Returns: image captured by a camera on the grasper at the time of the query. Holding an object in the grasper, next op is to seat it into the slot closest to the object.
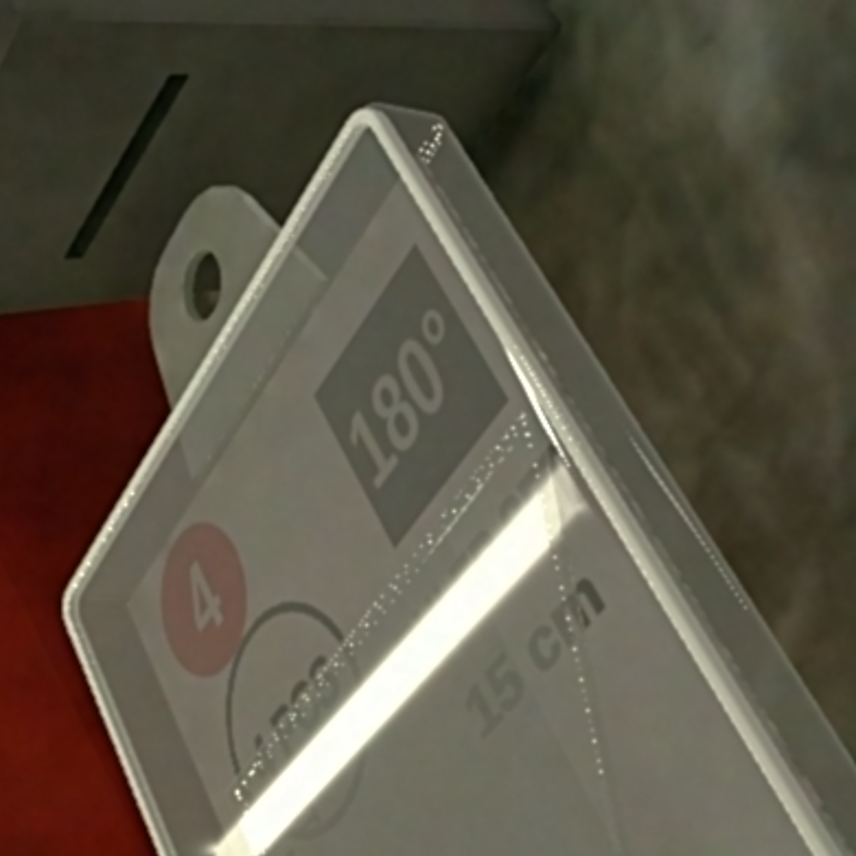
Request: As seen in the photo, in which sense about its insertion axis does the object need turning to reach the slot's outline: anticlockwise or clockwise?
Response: anticlockwise
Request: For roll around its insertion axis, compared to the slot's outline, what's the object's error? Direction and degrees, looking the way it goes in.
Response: Clockwise 1.7°
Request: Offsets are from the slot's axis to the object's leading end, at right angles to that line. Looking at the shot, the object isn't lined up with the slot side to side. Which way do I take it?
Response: Left
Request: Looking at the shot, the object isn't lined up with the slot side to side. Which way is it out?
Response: Right
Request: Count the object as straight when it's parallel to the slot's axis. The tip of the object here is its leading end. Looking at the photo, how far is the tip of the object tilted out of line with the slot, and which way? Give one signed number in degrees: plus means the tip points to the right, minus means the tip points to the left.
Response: 4.3°
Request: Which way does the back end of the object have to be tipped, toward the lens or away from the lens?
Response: Away from the lens
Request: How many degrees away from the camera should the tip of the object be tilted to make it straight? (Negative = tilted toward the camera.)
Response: -12.5°
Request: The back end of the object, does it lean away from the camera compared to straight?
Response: No
